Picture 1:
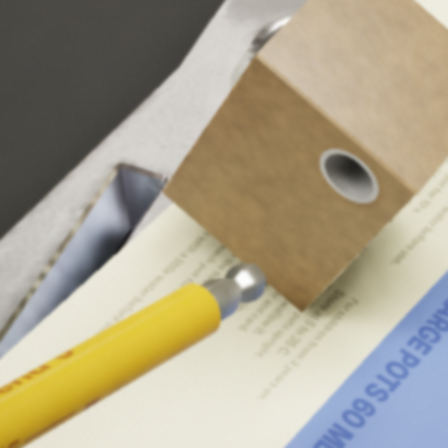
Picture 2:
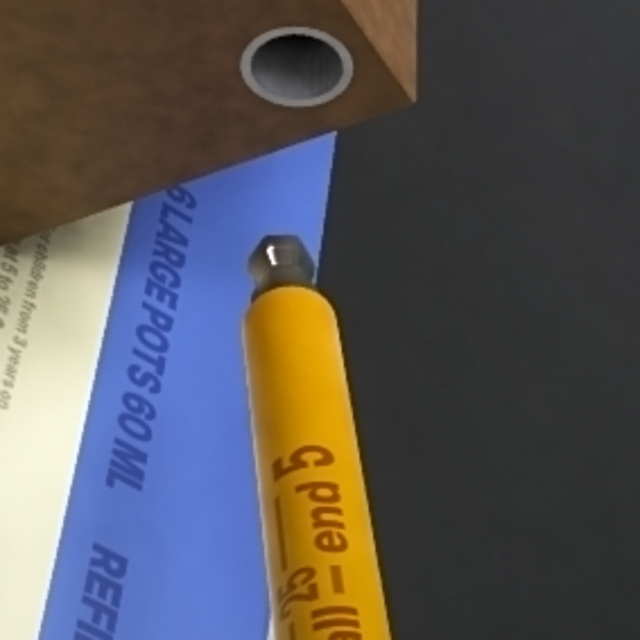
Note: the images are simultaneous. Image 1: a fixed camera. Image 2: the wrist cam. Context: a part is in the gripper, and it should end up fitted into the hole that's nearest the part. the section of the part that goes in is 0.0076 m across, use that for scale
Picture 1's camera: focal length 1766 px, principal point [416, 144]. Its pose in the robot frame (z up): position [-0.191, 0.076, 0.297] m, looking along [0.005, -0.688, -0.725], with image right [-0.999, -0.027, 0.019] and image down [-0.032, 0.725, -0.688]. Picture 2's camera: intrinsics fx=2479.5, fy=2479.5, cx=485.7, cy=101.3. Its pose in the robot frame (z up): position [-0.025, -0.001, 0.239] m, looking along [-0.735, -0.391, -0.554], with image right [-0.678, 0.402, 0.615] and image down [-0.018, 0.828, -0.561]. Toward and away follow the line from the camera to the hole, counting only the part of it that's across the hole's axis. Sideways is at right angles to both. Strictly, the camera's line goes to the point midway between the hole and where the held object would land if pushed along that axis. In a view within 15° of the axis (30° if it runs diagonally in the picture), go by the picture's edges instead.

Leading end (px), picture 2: [279, 253]
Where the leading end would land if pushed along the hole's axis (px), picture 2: [290, 63]
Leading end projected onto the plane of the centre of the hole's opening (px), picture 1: [344, 173]
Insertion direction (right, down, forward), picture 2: [-0.02, -0.71, 0.70]

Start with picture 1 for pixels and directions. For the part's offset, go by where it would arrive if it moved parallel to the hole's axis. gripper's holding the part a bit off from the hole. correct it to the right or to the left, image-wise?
to the right

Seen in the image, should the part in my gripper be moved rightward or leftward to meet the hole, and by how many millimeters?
Rightward, 0.7 mm

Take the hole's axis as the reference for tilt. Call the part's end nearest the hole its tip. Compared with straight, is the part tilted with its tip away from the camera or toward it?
It's tilted with its tip away from the camera.

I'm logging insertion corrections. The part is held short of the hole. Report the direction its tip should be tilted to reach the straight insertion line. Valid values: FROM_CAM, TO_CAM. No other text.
TO_CAM

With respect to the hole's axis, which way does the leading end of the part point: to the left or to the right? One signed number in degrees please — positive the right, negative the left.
+14

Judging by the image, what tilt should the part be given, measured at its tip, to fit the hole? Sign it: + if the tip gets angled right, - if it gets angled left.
-14°
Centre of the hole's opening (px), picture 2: [296, 67]
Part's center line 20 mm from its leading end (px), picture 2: [295, 380]
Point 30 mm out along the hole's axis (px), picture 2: [283, 320]
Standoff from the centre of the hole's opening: 23.1 mm
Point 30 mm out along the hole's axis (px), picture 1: [231, 312]
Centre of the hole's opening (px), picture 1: [348, 176]
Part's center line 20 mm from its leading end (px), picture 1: [159, 332]
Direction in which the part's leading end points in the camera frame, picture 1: [0.56, -0.31, 0.77]
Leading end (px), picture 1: [255, 277]
